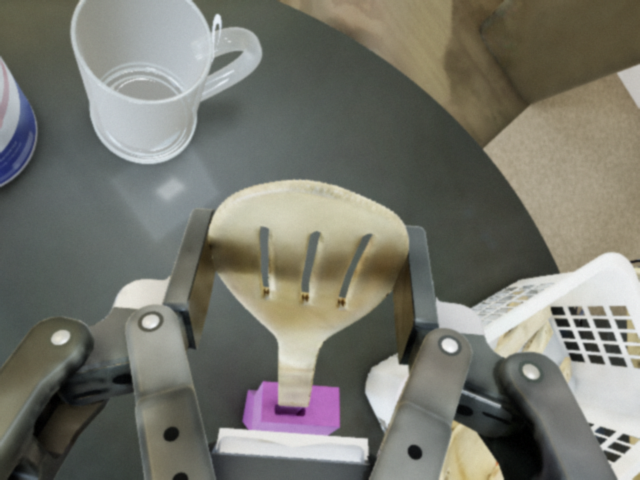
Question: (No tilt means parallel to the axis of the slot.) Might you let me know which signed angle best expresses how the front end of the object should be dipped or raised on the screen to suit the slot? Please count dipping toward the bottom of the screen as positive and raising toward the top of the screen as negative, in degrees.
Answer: +5°

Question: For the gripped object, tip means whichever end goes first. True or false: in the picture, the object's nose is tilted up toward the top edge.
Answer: True

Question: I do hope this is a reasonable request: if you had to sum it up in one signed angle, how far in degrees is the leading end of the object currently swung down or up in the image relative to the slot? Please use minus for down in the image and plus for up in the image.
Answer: +5°

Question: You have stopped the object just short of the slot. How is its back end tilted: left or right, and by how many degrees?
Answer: Left, 11°

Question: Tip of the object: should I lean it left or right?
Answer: Left.

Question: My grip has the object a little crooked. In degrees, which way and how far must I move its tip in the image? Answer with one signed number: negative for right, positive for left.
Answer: 11°

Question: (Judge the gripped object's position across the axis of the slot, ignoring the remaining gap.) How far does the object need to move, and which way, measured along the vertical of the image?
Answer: 3.9 mm toward the bottom

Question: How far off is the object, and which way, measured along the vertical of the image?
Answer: 3.9 mm toward the top

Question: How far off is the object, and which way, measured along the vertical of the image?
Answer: 3.9 mm toward the top
